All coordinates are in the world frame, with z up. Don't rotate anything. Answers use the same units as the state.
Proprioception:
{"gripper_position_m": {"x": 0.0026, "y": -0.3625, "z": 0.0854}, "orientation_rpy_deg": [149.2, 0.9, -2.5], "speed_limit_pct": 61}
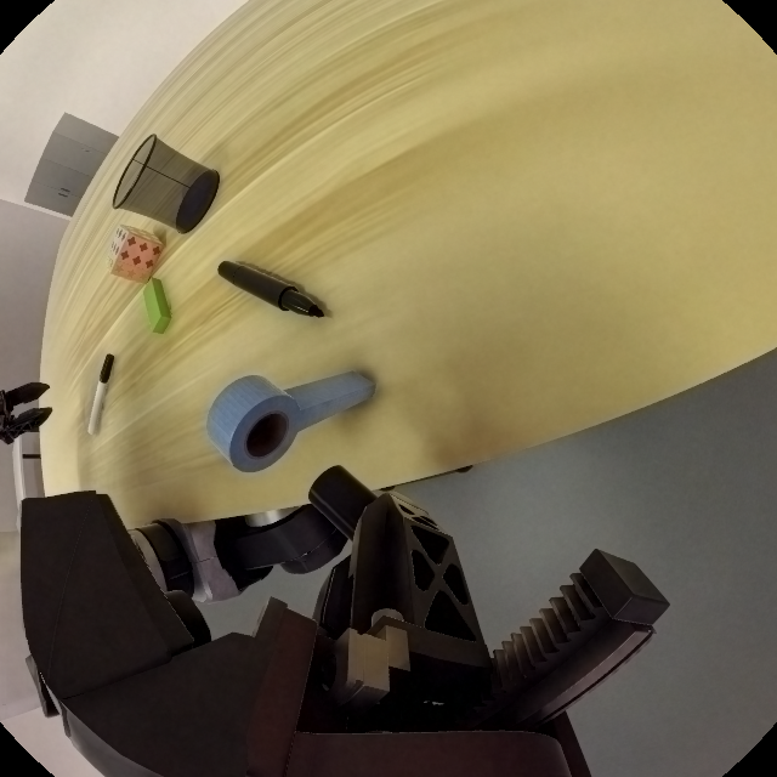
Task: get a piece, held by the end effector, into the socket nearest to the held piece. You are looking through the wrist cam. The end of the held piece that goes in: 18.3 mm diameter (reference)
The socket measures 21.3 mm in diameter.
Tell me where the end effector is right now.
{"x": 0.0026, "y": -0.3625, "z": 0.0854}
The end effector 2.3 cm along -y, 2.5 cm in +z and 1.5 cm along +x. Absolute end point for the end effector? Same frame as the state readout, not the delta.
{"x": 0.0176, "y": -0.3855, "z": 0.1104}
